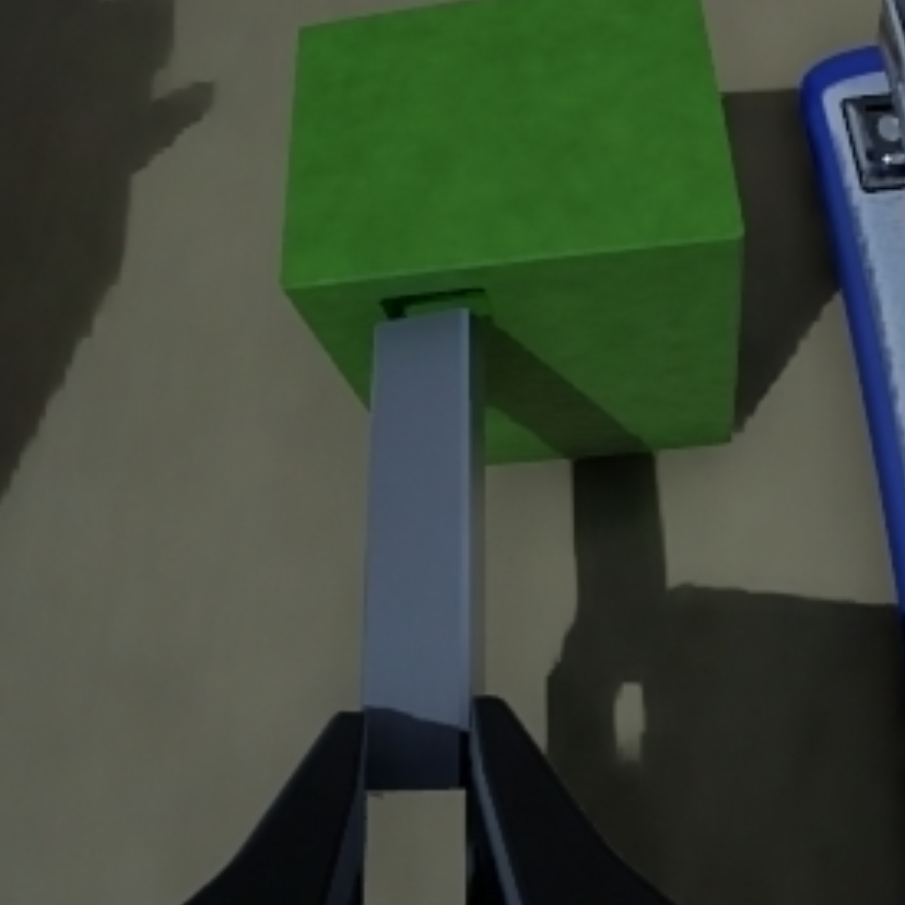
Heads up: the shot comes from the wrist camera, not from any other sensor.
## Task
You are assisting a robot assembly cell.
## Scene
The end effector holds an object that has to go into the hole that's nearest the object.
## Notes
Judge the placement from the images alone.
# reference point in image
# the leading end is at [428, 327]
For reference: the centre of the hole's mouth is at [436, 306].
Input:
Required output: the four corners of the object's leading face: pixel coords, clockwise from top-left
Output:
[372, 324], [466, 306], [483, 331], [391, 348]

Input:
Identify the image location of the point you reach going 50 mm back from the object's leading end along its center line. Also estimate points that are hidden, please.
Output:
[421, 764]

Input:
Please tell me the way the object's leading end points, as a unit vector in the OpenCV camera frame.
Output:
[0.02, -0.88, 0.47]

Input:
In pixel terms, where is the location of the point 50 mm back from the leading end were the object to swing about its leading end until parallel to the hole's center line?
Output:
[429, 767]

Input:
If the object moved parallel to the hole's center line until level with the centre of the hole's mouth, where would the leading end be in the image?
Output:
[428, 318]

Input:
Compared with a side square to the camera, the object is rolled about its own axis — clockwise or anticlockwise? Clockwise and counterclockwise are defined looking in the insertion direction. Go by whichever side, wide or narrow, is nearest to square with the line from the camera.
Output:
Anticlockwise

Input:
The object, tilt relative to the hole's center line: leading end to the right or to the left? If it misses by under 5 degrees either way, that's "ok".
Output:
ok

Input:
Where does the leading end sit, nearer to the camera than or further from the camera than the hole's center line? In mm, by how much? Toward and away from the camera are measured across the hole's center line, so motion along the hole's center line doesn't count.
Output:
Further, 3 mm

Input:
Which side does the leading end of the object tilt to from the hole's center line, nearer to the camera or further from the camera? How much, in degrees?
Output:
Further, 3 degrees

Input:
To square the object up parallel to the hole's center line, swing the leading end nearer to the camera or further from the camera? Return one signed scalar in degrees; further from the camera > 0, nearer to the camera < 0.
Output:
-3

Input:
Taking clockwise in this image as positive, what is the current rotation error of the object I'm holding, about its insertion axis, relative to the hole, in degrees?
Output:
-8°

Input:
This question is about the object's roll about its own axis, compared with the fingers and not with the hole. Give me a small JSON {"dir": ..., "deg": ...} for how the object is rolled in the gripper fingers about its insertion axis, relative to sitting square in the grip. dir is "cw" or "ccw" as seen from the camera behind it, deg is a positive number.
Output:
{"dir": "ccw", "deg": 22}

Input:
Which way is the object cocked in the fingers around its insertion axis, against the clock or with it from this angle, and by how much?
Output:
Against the clock, 22°
